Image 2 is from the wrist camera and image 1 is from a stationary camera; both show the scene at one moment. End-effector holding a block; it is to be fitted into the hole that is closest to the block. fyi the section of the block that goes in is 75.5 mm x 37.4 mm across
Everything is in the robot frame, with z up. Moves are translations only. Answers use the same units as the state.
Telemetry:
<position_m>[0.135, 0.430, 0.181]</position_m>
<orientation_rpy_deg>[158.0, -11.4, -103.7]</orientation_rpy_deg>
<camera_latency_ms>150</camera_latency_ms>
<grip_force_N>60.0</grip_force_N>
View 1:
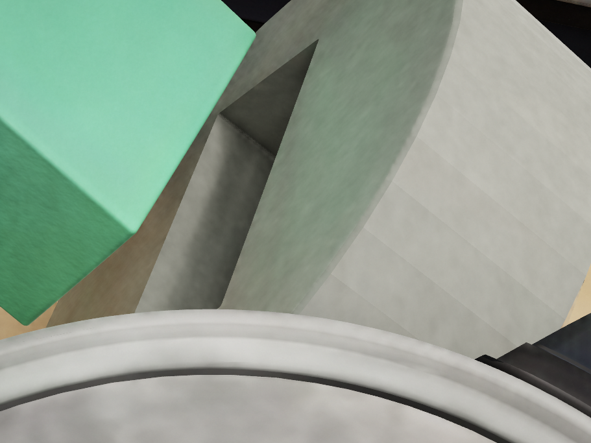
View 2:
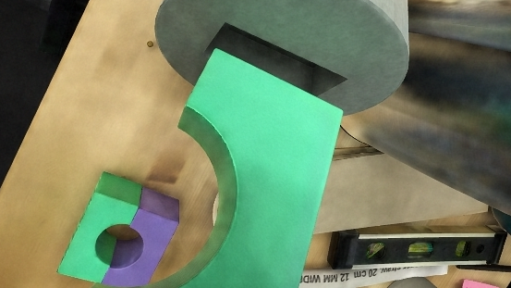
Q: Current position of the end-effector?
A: [0.135, 0.430, 0.181]
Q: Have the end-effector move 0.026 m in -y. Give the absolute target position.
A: [0.135, 0.404, 0.181]
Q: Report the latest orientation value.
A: [158.0, -11.4, -103.7]
